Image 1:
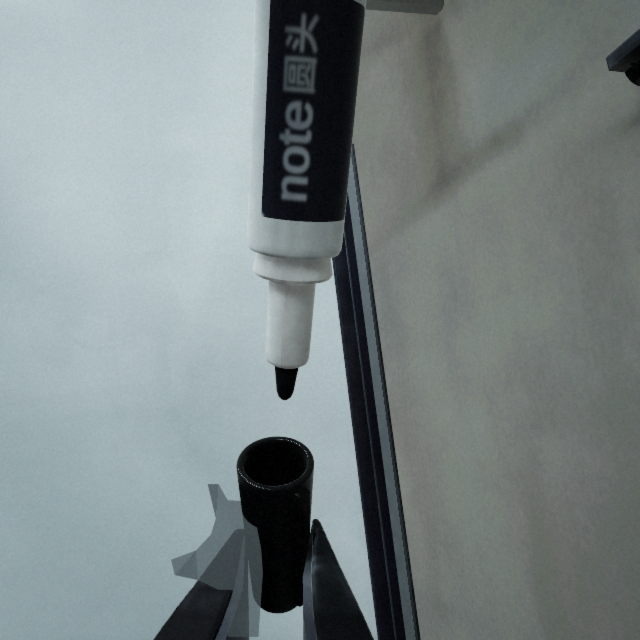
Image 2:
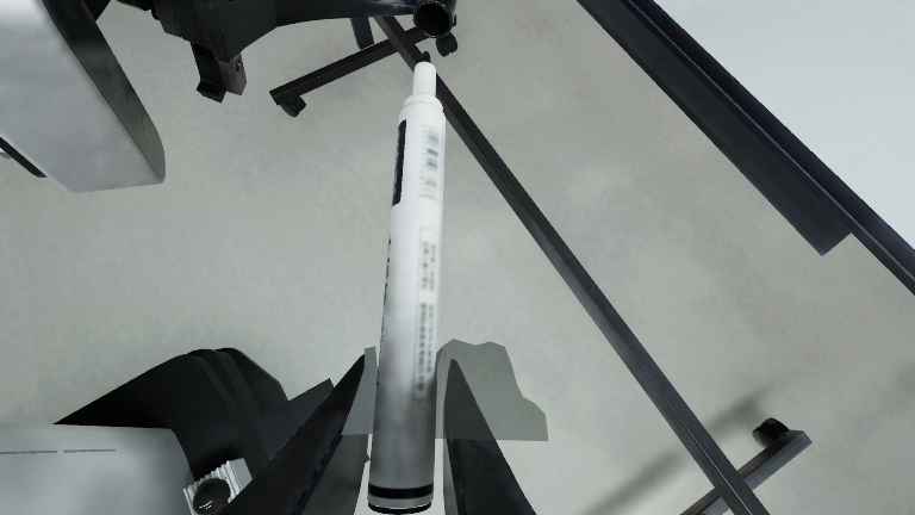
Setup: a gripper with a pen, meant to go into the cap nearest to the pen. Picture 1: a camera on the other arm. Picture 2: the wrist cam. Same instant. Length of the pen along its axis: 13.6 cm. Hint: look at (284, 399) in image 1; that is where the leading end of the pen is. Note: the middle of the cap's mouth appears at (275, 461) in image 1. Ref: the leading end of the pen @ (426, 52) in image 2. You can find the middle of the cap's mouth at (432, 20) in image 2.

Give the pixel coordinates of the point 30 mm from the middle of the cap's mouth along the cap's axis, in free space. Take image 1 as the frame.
(272, 317)

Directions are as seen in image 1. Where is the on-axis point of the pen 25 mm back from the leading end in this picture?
(293, 258)

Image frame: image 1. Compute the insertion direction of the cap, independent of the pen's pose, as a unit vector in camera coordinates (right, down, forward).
[-0.02, 0.88, 0.47]

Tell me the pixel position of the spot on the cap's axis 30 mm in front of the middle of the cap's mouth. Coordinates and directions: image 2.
(416, 82)

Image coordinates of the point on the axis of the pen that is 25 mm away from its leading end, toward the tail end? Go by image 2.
(422, 113)

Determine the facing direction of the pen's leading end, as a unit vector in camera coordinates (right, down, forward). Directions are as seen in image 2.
[0.02, -0.95, 0.30]

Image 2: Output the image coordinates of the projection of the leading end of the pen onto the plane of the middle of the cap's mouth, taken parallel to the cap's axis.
(433, 25)

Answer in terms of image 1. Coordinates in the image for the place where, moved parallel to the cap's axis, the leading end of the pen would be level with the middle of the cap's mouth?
(285, 458)

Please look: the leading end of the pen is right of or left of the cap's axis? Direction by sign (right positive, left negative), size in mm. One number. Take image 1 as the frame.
1.8

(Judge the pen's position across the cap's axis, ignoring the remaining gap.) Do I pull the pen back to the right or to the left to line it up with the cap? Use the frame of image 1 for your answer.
left

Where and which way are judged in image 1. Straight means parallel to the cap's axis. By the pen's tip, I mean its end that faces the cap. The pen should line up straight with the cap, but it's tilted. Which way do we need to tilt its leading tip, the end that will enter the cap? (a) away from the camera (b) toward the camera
a

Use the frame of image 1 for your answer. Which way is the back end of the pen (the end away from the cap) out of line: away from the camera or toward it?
Away from the camera

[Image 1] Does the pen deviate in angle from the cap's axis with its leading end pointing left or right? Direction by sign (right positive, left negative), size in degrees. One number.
-4

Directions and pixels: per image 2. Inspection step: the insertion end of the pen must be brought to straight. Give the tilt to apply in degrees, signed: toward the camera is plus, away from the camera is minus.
-3°

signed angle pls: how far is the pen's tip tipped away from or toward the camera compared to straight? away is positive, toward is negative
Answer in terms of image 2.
-3°
